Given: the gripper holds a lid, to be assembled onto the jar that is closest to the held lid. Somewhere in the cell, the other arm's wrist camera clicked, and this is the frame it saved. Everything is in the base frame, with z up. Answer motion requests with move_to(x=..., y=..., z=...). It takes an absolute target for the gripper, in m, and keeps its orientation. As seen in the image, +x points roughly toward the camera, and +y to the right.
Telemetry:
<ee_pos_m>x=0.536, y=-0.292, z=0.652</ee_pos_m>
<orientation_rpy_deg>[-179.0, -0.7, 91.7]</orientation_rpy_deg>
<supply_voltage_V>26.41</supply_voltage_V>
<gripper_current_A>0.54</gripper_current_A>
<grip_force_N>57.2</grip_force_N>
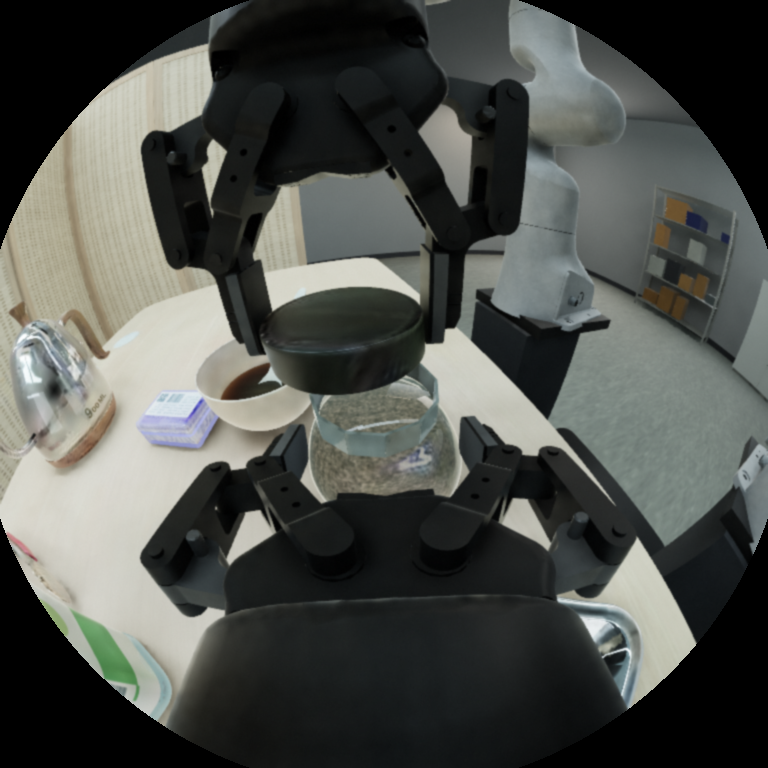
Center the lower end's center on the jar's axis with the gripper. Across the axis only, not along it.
move_to(x=0.538, y=-0.281, z=0.652)
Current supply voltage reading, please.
26.41 V
